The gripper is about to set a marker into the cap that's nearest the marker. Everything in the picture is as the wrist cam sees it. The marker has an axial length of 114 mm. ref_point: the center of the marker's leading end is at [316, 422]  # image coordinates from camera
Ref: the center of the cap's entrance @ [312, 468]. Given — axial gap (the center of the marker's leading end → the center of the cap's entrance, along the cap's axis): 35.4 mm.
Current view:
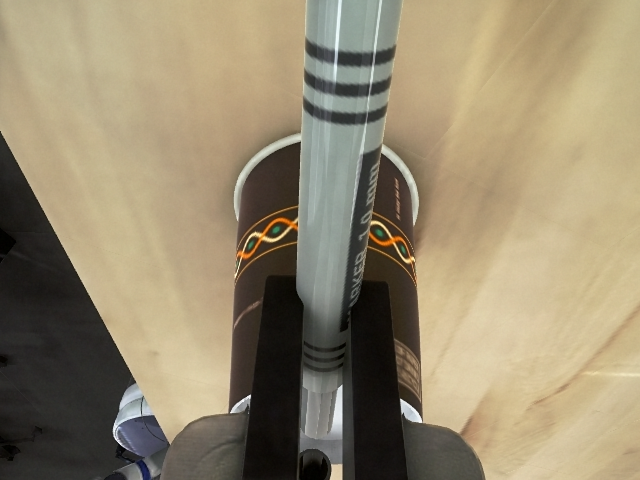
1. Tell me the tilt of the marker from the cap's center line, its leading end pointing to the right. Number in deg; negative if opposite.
1

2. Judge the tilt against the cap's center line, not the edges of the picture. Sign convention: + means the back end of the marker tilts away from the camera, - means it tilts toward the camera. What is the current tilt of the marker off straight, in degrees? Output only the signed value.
+2
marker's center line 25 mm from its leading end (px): [320, 372]
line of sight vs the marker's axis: 26°
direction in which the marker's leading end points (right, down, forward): [-0.05, 0.75, 0.66]
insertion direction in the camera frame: [-0.06, 0.73, 0.68]
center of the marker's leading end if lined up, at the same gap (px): [318, 421]
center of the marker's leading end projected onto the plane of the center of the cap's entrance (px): [310, 468]
